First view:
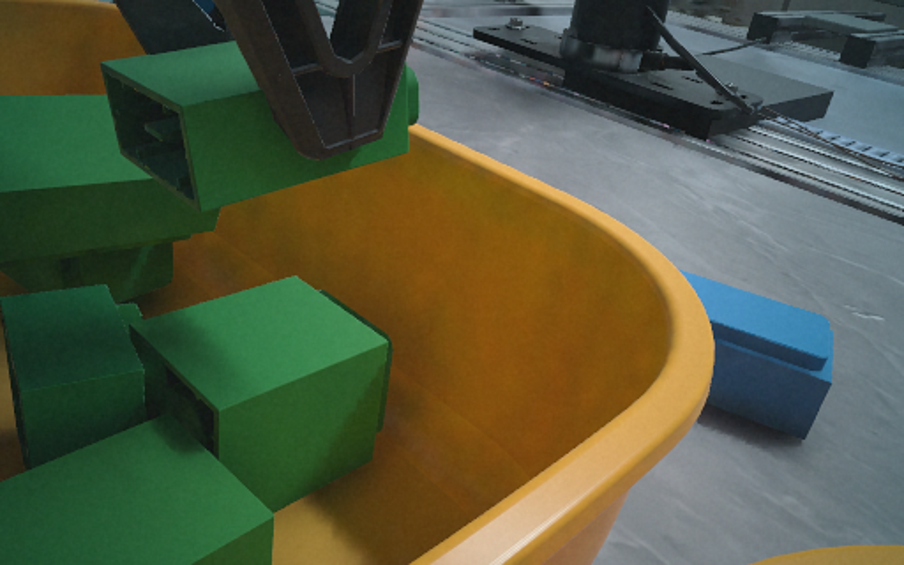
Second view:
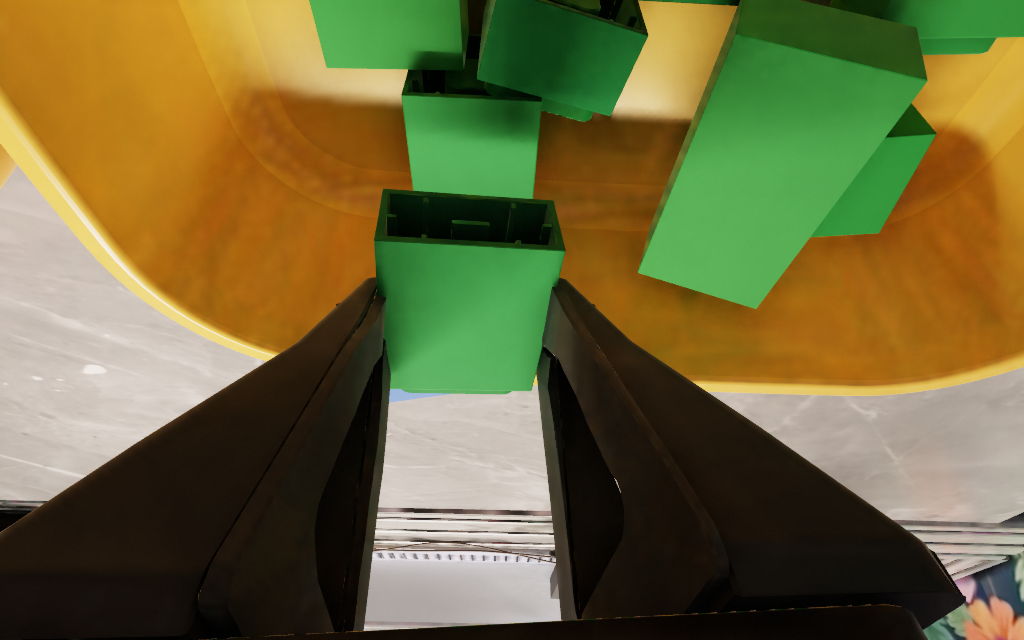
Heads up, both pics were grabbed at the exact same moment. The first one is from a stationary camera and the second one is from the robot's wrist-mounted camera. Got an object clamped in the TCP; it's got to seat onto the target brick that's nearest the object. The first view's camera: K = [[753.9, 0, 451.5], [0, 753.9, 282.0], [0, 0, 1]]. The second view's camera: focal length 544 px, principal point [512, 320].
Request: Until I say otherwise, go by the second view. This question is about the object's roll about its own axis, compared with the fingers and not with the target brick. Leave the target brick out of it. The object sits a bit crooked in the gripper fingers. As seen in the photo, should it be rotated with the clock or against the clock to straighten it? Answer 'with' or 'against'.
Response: against

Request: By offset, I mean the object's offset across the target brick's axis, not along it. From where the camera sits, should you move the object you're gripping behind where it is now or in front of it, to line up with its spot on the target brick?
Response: Behind

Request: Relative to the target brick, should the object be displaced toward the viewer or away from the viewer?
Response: Away from the viewer

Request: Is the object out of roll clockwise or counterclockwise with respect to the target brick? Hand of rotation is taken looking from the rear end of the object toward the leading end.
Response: clockwise

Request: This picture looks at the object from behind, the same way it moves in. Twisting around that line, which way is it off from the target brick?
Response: Clockwise.

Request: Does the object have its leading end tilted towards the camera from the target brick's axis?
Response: no

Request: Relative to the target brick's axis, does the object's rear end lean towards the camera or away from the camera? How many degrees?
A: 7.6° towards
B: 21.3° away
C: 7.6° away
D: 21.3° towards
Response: A

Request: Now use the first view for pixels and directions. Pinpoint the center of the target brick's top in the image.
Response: [262, 332]

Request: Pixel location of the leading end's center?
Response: [265, 154]

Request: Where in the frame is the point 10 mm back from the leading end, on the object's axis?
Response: [258, 96]

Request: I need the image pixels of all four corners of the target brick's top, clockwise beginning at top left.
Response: [126, 323], [295, 274], [390, 341], [217, 411]

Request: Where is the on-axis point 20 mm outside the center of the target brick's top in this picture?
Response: [266, 241]

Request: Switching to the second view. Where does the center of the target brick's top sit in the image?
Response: [472, 169]

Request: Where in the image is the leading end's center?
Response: [463, 273]

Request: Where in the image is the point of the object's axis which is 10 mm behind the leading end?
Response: [464, 306]

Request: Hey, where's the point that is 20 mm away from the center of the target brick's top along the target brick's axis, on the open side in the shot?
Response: [467, 222]

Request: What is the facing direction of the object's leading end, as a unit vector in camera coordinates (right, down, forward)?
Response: [-0.08, -0.70, 0.71]

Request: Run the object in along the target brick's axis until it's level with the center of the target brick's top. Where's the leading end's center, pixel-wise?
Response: [473, 166]

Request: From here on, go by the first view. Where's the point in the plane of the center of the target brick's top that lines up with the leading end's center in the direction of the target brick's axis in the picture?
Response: [259, 333]

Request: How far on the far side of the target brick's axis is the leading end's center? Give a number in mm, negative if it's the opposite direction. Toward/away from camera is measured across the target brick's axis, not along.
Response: -0.3

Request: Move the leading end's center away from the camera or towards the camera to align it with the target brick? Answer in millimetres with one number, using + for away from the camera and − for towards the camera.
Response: +0.3
